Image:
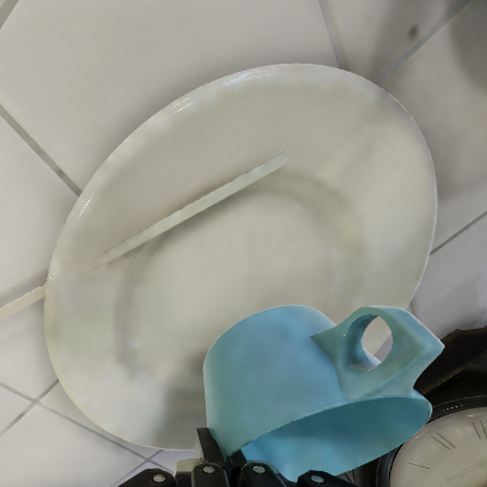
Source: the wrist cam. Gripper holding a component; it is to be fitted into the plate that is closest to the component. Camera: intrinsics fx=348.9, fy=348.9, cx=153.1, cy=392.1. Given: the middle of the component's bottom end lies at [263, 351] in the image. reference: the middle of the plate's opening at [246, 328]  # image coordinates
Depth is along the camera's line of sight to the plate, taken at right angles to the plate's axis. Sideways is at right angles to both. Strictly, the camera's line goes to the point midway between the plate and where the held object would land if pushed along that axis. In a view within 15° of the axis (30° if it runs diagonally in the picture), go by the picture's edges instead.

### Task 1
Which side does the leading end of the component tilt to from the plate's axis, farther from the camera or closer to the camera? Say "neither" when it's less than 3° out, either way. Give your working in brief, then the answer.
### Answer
If it were straight, the component would be seen about 47° from end-on
It's seen about 56° from end-on
Its tail end leans 56 - 47 = 9° farther from the camera, so its leading end points closer to the camera
=> Closer

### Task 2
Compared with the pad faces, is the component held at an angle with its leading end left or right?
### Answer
Left

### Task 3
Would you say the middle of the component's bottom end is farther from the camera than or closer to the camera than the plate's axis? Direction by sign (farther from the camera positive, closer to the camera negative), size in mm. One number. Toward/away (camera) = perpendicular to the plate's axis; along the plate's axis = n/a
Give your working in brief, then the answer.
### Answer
Leading end at [263, 351], plate at [246, 328]
Gap along the axis ≈ 8.1 mm
Pushed straight in, it lands at [257, 342]
Its miss has a component of 17.8 px farther from the camera
Scale that way ≈ 1.28 px/mm
Offset = 17.8 / 1.28 = 13.9 mm
=> 13.9

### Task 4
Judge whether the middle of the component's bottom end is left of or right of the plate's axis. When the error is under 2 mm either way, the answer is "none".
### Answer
none

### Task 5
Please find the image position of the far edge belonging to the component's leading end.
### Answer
[284, 375]

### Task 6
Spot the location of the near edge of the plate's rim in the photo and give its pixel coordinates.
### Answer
[125, 174]

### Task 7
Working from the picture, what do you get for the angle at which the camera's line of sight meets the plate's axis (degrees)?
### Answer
42

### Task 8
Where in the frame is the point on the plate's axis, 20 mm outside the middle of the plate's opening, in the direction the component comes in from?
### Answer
[262, 349]

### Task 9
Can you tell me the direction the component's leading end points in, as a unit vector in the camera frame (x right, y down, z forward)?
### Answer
[-0.19, -0.81, 0.55]

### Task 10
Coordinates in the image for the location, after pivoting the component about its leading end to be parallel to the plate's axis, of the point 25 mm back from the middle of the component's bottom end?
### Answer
[285, 379]
